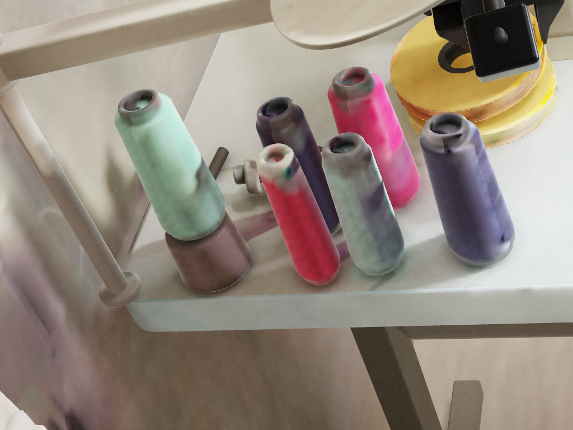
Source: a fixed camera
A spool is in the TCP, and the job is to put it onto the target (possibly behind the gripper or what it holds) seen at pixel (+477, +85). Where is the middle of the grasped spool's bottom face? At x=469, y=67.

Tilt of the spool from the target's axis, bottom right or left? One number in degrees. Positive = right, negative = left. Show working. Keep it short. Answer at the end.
Bottom at x=469, y=67
10 mm back along its center line: x=466, y=58
If it were straight, that would be at x=466, y=57
The difference has a component of 0.9 px left
At about 1.29 px/mm, that's 0.9 / 1.29 = 0.7 mm
Its rear end leans asin(0.7 / 10) = 4° that way, so its bottom points right
Answer: 4
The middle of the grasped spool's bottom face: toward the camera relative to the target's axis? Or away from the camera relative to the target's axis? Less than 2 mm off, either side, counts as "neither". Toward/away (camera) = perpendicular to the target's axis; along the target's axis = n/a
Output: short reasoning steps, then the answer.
Bottom at x=469, y=67, target at x=477, y=85
Gap along the axis ≈ 14.0 mm
Pushed straight on, it lands at x=472, y=81
Its miss has a component of 5.3 px away from the camera
Scale that way ≈ 0.75 px/mm
Offset = 5.3 / 0.75 = 7.1 mm
Answer: Away
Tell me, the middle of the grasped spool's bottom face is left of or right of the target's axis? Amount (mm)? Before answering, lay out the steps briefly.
Bottom at x=469, y=67, target at x=477, y=85
Gap along the axis ≈ 14.0 mm
Pushed straight on, it lands at x=472, y=81
Its miss has a component of 4.2 px left
Scale that way ≈ 1.28 px/mm
Offset = 4.2 / 1.28 = 3.3 mm
Answer: Left, 3.3 mm
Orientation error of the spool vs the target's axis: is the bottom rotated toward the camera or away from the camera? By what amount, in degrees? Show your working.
Bottom at x=469, y=67
10 mm back along its center line: x=466, y=58
If it were straight, that would be at x=466, y=57
The difference has a component of 1.0 px toward the camera
At about 0.74 px/mm, that's 1.0 / 0.74 = 1.4 mm
Its rear end leans asin(1.4 / 10) = 8° that way, so its bottom points away from the camera
Answer: Away, 8°
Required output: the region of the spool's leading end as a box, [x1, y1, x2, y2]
[395, 13, 546, 124]
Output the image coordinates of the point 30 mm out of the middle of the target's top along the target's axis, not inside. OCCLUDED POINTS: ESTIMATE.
x=470, y=55
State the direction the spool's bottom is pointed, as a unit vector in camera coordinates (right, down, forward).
[0.36, 0.59, 0.72]
